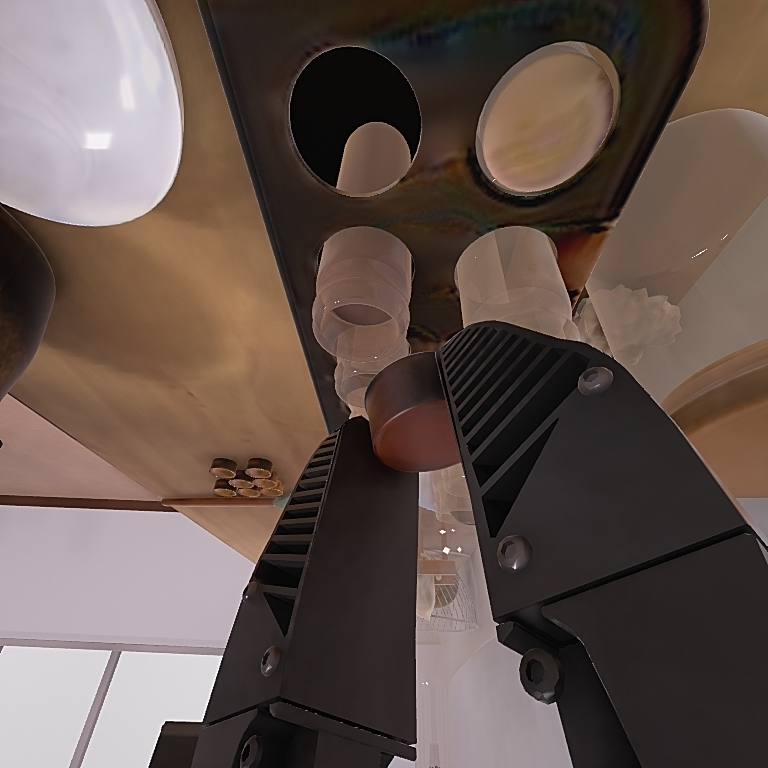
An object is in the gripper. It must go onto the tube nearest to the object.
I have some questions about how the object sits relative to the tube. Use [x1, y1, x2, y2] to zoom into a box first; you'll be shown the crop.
[170, 130, 570, 530]
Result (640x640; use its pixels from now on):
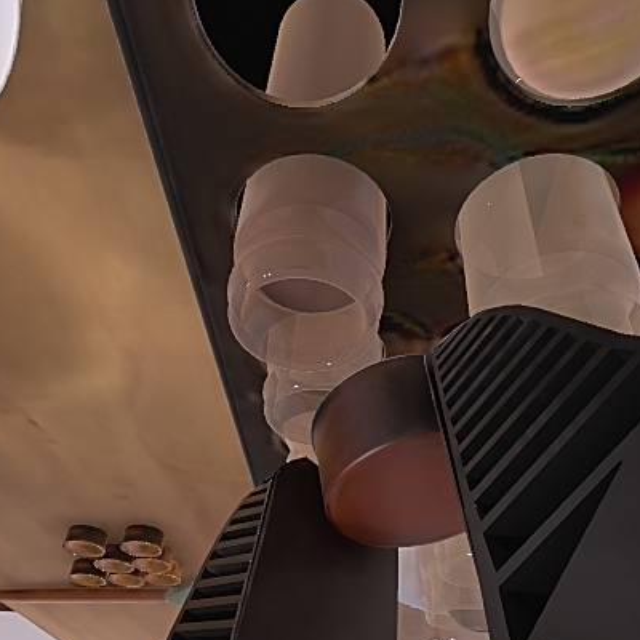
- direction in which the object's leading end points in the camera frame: [-0.15, -0.72, 0.68]
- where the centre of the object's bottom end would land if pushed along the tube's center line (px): (401, 351)

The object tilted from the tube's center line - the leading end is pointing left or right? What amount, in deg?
10° left

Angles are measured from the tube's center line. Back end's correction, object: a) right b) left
b
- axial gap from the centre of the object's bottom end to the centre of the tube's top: 15.4 mm

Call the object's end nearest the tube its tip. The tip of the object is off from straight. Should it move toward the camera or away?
toward

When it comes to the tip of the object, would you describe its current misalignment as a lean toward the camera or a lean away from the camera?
Away

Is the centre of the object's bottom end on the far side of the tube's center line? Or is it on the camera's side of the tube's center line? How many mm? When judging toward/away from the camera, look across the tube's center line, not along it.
5.5 mm to the far side
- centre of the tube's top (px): (303, 327)
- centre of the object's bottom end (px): (403, 422)
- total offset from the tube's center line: 18.3 mm
